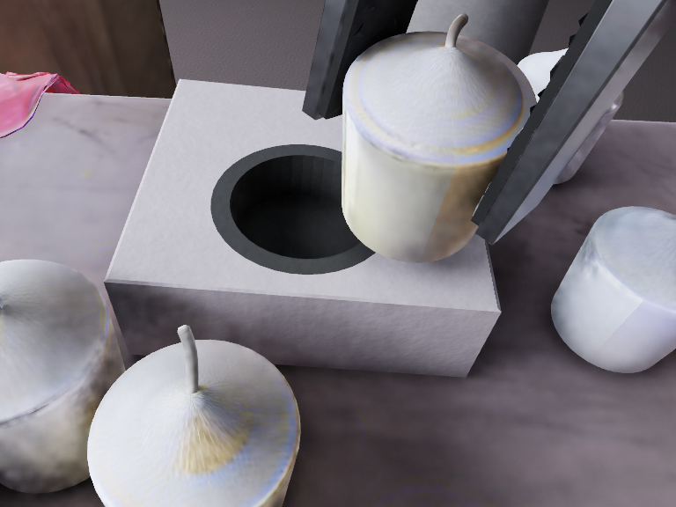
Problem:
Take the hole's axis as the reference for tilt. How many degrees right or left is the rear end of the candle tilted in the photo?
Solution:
1.9° left.
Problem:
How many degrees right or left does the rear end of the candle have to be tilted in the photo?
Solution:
1.9° right.
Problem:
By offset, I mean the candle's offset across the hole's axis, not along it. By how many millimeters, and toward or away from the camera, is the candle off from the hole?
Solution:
5.8 mm toward the camera.
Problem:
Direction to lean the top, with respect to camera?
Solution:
Away from the camera.
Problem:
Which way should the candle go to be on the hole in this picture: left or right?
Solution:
left
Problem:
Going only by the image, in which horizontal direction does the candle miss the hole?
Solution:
Rightward
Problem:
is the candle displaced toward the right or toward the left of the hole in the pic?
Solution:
toward the right
